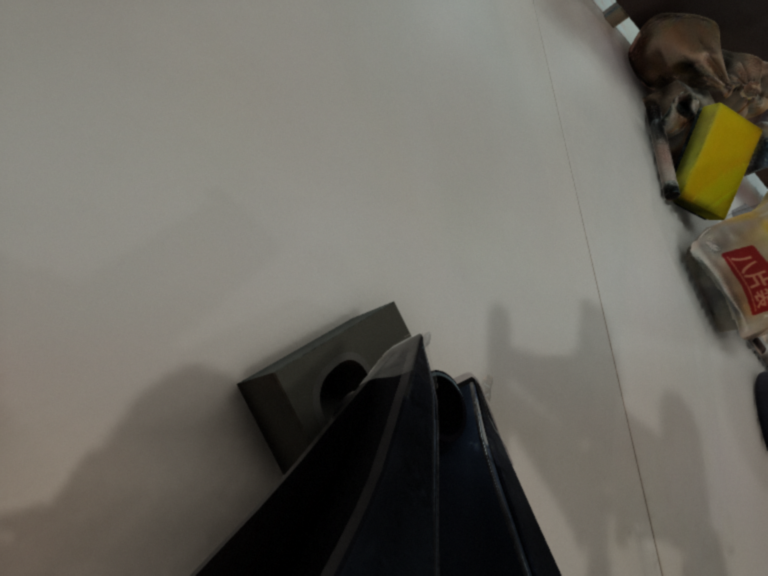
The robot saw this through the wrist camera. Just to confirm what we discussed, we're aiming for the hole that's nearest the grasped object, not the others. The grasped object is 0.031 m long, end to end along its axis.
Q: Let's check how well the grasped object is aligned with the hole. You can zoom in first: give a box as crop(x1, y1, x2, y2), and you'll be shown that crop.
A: crop(220, 290, 490, 560)
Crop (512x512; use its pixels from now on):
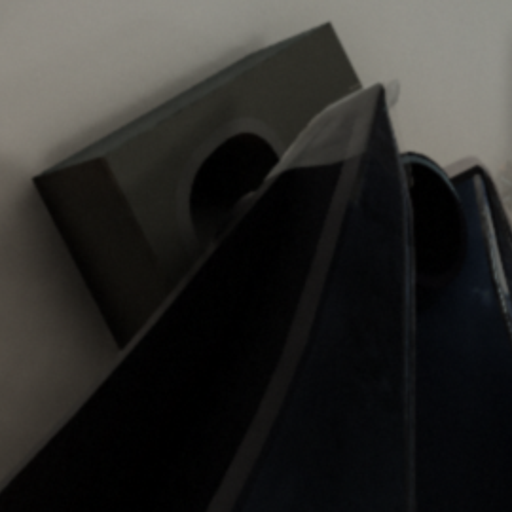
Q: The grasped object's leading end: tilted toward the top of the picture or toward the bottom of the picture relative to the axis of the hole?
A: Down
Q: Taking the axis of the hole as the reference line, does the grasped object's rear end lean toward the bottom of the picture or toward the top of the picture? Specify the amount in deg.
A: Up, 6 degrees
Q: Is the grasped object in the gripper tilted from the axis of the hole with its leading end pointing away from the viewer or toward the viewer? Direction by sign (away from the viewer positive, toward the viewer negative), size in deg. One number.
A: -4
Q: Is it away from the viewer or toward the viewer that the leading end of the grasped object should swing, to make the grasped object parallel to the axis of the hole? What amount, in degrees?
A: Away, 4 degrees
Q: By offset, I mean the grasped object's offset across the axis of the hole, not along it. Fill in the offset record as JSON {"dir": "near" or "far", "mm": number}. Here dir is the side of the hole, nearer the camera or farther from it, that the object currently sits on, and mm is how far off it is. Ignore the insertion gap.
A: {"dir": "near", "mm": 4.3}
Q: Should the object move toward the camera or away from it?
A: away
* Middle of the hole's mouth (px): (245, 199)
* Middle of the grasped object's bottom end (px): (255, 255)
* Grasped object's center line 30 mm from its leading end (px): (420, 212)
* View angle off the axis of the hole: 35 degrees
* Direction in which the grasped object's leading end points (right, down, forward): [-0.66, 0.37, 0.66]
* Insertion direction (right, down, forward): [-0.62, 0.28, 0.73]
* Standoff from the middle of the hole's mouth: 7.1 mm
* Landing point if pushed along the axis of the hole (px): (226, 258)
